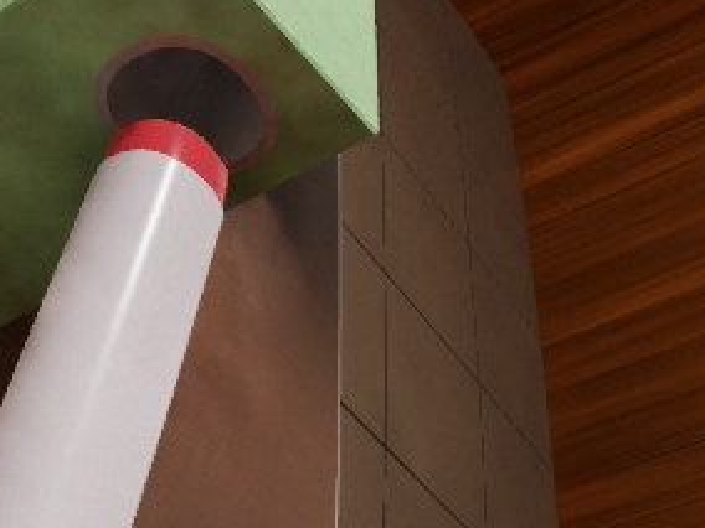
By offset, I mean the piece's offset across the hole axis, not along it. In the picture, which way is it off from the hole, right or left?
left
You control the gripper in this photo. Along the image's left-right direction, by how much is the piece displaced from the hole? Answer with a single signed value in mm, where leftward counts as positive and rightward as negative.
+0.6 mm
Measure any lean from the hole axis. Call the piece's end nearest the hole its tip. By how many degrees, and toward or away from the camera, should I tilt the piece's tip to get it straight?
10 degrees, away from the camera.
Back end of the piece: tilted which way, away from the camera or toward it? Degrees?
Away from the camera, 10°
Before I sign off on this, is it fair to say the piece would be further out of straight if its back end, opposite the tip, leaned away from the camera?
Yes
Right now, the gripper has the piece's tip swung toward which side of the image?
Right
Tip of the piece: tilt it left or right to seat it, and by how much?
Left by 7°
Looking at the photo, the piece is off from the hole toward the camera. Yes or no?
No
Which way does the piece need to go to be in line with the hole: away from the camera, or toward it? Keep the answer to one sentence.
It needs to go toward the camera.
